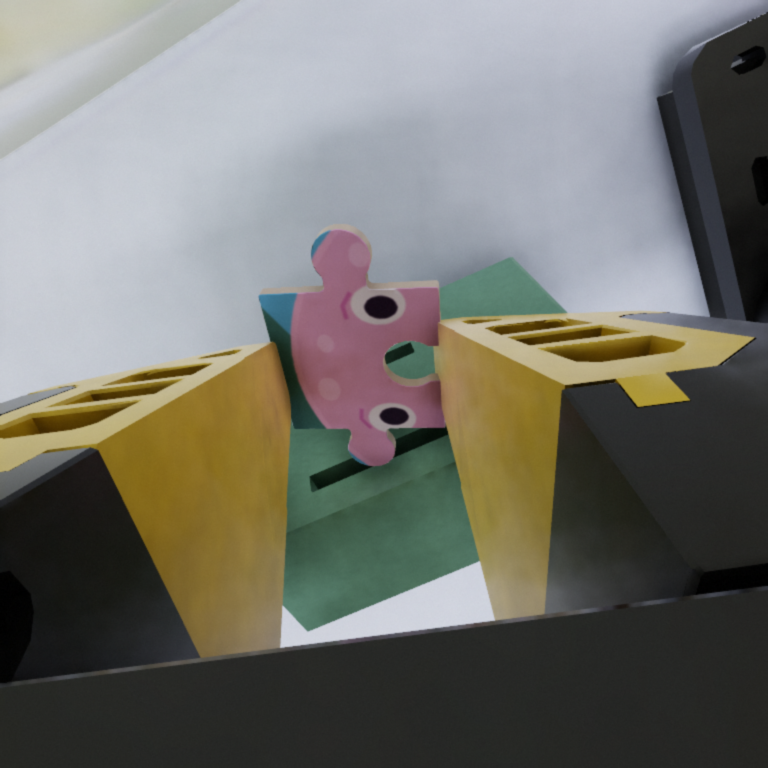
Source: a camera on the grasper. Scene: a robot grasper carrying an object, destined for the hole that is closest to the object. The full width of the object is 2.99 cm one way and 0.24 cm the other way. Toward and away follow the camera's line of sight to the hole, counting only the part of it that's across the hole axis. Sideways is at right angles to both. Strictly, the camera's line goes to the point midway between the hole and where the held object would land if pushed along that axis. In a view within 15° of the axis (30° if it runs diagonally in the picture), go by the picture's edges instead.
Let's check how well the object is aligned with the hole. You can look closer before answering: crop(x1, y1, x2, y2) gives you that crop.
crop(110, 160, 550, 600)
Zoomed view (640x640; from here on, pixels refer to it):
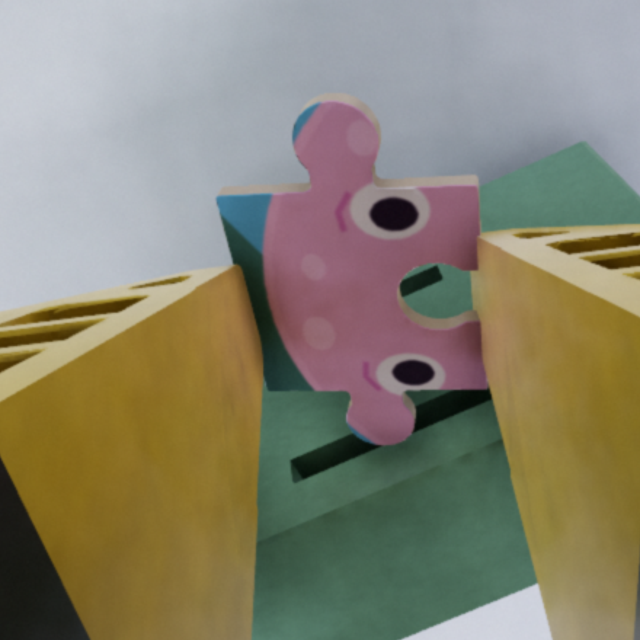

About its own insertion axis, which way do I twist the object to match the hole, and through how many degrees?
Counterclockwise, through 17 degrees.

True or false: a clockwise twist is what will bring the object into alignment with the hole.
False

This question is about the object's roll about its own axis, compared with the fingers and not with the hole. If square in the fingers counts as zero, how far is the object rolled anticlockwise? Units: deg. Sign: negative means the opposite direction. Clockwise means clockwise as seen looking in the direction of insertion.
-10

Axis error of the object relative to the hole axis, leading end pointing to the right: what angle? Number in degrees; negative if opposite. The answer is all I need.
-14

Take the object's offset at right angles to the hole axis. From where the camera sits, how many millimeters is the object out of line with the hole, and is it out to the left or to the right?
1.6 mm, to the left

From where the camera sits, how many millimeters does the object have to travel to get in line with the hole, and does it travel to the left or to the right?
1.6 mm, to the right

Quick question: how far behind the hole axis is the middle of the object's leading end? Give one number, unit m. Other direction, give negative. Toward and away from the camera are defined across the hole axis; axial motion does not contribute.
-0.0041

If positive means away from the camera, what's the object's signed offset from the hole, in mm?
-4.1 mm

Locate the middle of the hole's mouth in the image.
(391, 429)

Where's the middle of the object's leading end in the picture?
(385, 440)

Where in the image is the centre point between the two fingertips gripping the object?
(362, 295)

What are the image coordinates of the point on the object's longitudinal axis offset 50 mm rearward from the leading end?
(331, 103)

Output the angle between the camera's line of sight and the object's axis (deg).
45 degrees

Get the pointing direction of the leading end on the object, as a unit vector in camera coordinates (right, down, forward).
[0.10, 0.79, 0.60]

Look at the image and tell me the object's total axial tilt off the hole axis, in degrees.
15 degrees
